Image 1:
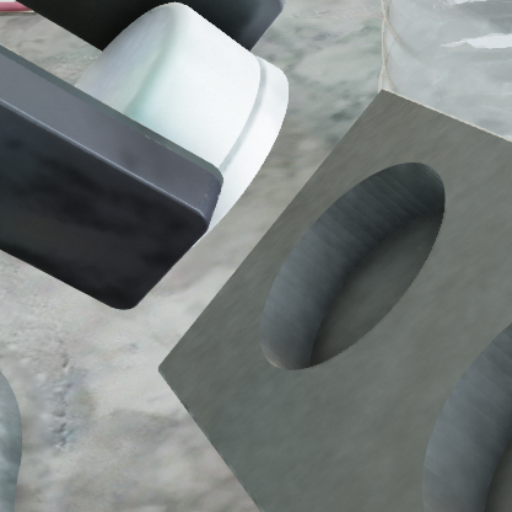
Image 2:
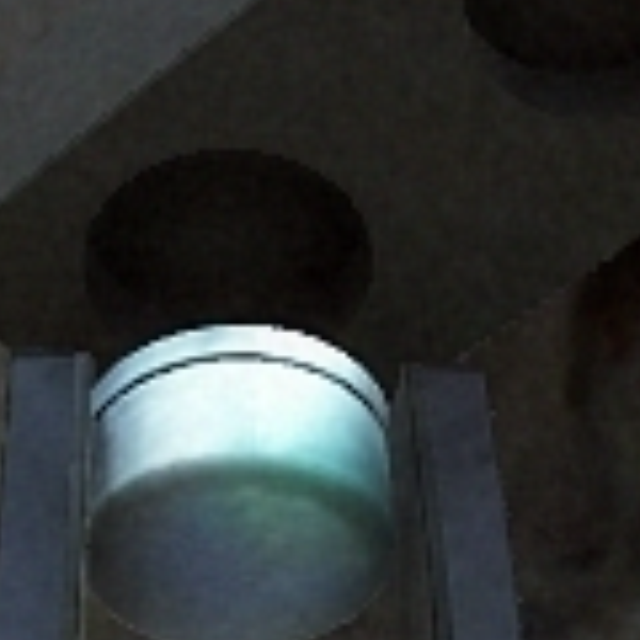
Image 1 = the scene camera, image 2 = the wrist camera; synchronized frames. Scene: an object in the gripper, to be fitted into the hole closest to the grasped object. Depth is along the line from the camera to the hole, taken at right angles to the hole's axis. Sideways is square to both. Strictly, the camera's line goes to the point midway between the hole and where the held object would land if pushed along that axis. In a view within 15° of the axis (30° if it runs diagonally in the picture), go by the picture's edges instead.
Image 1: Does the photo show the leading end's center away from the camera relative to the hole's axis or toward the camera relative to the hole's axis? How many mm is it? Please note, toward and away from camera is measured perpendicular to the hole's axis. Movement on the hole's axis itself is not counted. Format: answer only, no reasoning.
2 mm away
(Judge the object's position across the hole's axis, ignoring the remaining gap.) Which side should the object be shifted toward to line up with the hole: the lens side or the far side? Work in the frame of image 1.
the lens side
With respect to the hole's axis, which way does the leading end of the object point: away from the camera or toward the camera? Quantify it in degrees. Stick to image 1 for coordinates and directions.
0°
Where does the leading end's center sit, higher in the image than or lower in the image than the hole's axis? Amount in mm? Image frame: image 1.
2 mm lower
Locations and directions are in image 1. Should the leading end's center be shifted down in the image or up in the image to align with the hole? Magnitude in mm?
2 mm up
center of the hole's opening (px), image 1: (347, 264)
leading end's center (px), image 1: (200, 171)
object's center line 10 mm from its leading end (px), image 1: (135, 119)
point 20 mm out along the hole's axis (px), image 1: (226, 165)
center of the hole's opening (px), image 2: (227, 269)
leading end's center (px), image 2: (234, 441)
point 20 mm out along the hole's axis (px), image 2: (234, 407)
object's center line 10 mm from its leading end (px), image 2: (239, 523)
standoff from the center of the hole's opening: 21 mm
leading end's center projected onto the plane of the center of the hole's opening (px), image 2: (228, 293)
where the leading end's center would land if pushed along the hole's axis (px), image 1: (329, 275)
